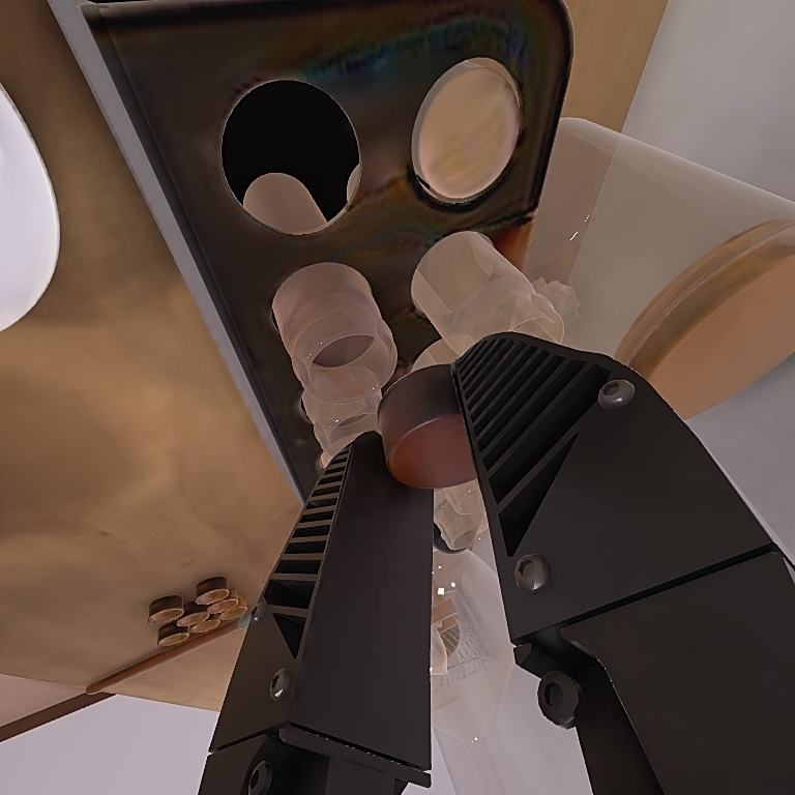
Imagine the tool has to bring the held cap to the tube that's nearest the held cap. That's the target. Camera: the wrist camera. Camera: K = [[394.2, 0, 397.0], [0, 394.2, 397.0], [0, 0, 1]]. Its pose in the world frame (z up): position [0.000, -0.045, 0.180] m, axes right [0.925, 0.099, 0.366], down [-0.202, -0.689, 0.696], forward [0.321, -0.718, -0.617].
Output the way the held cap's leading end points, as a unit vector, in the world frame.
[0.23, 0.00, -0.97]
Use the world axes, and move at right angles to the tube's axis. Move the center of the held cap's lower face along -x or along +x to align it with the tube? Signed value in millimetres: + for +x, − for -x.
-18
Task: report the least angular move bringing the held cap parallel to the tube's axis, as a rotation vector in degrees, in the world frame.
[0, 13, 0]
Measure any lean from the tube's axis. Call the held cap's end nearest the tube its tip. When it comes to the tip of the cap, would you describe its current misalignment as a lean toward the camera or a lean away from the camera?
Away
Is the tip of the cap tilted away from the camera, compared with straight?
Yes
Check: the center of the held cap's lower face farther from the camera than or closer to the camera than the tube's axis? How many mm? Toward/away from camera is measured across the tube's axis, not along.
Farther, 11 mm
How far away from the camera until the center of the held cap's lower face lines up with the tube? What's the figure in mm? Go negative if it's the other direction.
-11
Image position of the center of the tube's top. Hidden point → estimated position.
(351, 370)
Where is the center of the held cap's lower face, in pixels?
(437, 408)
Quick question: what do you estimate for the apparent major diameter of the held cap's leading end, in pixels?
123 px
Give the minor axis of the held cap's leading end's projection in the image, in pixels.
78 px
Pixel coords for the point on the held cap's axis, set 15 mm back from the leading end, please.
(451, 456)
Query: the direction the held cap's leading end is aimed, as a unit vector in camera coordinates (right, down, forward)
[-0.15, -0.72, 0.68]
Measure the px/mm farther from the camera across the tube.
2.8
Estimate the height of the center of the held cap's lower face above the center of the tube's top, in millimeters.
15 mm
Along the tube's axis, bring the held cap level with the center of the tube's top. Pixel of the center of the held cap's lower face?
(413, 368)
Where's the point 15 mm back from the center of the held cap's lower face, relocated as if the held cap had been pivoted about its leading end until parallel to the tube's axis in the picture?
(464, 454)
